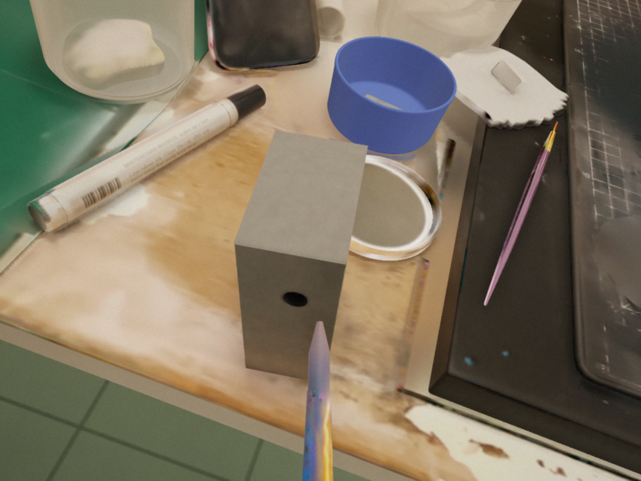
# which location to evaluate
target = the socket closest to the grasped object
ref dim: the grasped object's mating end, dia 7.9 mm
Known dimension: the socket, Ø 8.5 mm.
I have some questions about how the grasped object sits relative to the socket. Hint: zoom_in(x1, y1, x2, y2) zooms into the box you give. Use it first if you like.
zoom_in(240, 240, 410, 410)
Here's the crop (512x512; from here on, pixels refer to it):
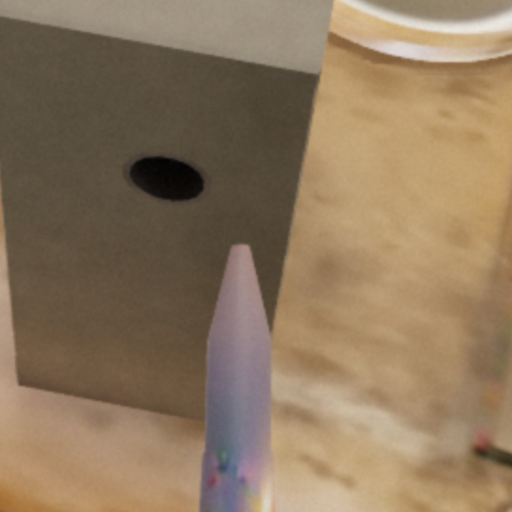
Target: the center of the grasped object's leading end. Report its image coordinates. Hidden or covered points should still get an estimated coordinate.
(240, 246)
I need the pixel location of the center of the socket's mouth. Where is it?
(166, 179)
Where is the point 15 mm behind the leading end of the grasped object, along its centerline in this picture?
(238, 388)
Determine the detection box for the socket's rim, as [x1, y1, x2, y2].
[130, 156, 204, 200]
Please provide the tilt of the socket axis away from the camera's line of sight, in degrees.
57.4 deg
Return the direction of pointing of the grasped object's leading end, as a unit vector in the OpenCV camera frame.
[0.01, -0.90, 0.43]
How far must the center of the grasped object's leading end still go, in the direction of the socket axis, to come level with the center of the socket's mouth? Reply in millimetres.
8.6 mm
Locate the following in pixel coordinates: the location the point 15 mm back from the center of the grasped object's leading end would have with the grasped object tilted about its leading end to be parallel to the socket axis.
(214, 373)
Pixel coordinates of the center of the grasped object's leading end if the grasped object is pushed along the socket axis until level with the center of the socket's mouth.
(254, 180)
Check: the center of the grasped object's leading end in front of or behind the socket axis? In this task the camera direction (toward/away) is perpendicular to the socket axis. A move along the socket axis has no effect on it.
in front
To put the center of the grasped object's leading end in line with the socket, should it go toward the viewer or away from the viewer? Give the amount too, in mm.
away, 3.7 mm
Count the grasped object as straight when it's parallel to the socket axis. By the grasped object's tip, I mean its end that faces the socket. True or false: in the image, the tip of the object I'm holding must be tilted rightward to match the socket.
True
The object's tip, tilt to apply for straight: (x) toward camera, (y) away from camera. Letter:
y
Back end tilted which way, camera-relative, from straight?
Away from the camera.
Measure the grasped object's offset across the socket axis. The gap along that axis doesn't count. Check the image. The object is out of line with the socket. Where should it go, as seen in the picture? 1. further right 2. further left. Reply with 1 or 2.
2
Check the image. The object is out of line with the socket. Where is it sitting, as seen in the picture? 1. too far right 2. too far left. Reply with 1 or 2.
1
